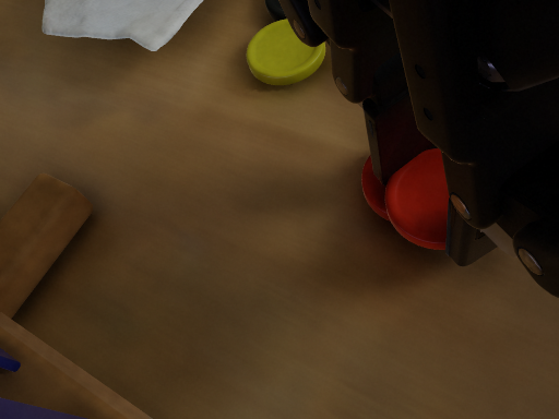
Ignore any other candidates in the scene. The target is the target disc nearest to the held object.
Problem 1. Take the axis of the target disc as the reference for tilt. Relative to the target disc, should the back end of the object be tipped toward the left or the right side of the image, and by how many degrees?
Toward the right side, 2 degrees
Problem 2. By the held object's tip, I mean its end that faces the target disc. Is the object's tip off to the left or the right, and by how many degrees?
The right, 2°
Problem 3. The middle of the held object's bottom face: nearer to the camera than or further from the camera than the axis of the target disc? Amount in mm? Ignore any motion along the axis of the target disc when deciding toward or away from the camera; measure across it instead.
11.4 mm nearer
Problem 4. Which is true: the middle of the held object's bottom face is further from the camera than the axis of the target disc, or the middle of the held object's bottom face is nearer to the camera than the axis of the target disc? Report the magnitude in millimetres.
11.4 mm nearer
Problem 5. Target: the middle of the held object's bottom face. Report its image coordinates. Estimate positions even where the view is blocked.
[440, 201]
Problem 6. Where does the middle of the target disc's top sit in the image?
[411, 174]
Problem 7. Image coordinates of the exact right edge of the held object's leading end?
[497, 202]
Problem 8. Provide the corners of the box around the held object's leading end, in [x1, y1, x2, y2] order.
[386, 156, 497, 251]
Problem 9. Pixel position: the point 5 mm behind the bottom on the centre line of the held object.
[440, 193]
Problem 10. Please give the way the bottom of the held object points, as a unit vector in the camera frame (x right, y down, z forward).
[0.26, 0.45, 0.86]
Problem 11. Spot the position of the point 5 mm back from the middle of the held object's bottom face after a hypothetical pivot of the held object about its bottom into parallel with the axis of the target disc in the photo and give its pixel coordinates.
[440, 193]
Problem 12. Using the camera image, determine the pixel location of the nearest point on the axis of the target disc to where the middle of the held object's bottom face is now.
[411, 168]
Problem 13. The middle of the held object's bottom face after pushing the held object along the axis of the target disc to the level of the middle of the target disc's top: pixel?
[439, 206]
